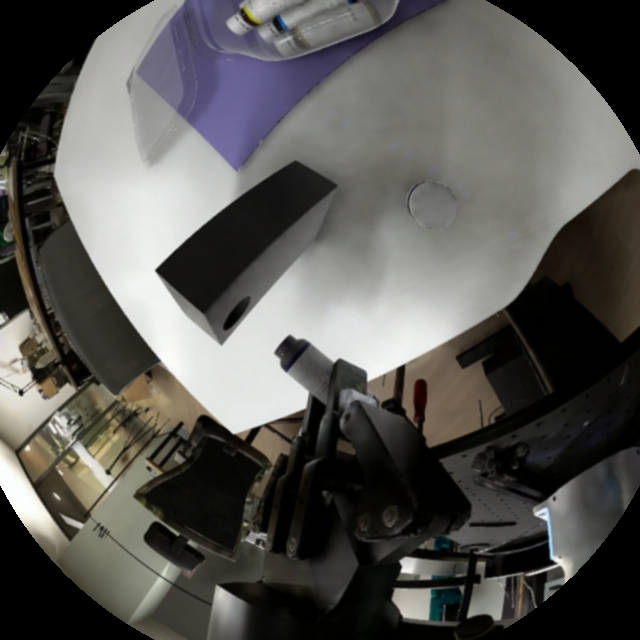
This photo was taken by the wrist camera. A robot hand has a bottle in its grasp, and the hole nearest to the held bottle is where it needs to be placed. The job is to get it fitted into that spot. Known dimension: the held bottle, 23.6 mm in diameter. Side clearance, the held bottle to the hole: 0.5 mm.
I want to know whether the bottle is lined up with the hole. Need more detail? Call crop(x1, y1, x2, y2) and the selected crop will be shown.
crop(200, 230, 370, 400)
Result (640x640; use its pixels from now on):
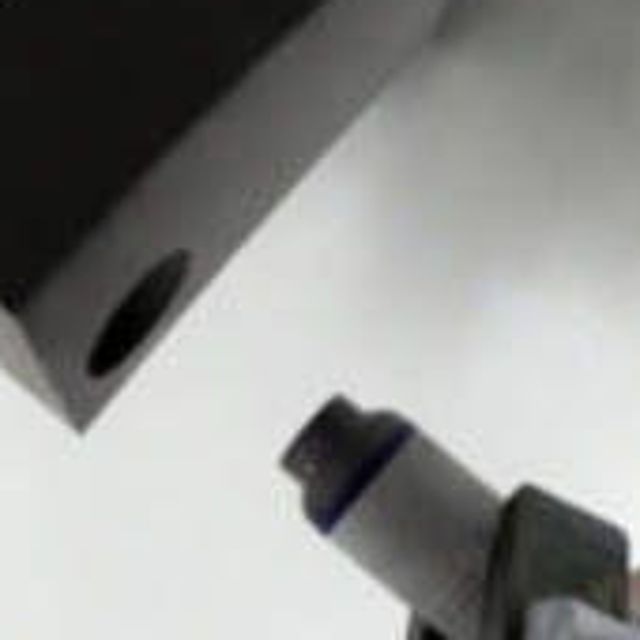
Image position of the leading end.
[309, 429]
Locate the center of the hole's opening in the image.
[139, 314]
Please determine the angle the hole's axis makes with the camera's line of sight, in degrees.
75°
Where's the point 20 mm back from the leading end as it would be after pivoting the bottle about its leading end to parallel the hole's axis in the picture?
[407, 501]
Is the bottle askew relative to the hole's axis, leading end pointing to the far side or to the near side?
far side
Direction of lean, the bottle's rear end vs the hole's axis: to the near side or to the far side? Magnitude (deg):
near side, 5°
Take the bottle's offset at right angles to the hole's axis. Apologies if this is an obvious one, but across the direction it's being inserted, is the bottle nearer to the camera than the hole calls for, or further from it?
further
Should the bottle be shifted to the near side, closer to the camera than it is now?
Yes
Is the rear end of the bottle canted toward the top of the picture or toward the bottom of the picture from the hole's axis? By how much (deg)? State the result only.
down, 4°
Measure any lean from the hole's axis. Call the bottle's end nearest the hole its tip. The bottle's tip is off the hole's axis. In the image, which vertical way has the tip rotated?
Up
